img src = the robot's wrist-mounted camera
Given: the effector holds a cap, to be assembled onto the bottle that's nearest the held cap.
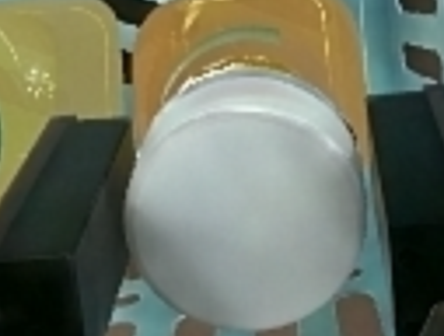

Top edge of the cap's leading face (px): [249, 67]
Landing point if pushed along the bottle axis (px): [251, 165]
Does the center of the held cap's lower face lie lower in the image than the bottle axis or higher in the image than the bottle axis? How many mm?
1.8 mm lower
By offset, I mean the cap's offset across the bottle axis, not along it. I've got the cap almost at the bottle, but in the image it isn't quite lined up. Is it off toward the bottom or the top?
bottom
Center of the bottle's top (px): [244, 155]
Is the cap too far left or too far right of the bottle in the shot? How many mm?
Right, 1.4 mm
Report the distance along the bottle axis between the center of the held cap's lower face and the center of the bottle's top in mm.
Can't tell exactly from nearly end-on: about 0 to 14 mm. A side view would help.
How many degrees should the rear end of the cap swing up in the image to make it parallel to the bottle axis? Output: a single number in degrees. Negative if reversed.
+14
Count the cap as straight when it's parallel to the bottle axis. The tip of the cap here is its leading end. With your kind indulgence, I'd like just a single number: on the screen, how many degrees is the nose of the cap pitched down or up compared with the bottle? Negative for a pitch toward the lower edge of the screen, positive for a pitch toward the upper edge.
+14°
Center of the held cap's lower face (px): [250, 174]
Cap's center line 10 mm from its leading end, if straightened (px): [249, 188]
